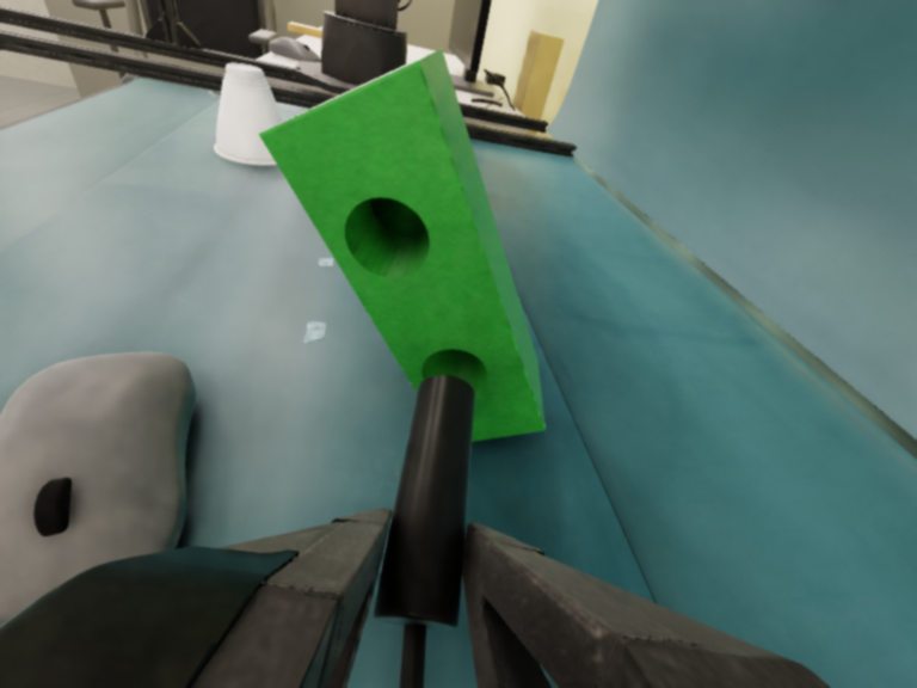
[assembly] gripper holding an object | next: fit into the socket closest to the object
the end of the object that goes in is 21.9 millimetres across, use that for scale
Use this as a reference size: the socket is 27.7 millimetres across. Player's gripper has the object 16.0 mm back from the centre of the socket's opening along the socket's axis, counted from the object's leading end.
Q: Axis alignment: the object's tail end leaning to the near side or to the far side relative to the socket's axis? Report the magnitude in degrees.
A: 7.7 deg to the far side
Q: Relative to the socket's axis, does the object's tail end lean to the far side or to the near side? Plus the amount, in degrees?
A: 7.7 deg to the far side
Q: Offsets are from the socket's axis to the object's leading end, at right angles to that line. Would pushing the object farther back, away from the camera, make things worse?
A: No
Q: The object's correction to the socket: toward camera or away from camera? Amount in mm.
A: Away from camera, 6 mm.
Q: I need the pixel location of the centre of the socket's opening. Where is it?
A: [454, 374]
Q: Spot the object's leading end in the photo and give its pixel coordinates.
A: [446, 391]
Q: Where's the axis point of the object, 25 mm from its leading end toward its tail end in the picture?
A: [438, 452]
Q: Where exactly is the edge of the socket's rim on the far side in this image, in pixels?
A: [451, 396]
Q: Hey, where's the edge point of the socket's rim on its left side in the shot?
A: [421, 369]
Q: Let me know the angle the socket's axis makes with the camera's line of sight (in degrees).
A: 45.0
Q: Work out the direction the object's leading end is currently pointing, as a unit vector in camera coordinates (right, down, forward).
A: [0.09, -0.74, 0.67]
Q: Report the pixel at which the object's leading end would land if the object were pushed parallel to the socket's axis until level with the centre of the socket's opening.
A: [450, 362]
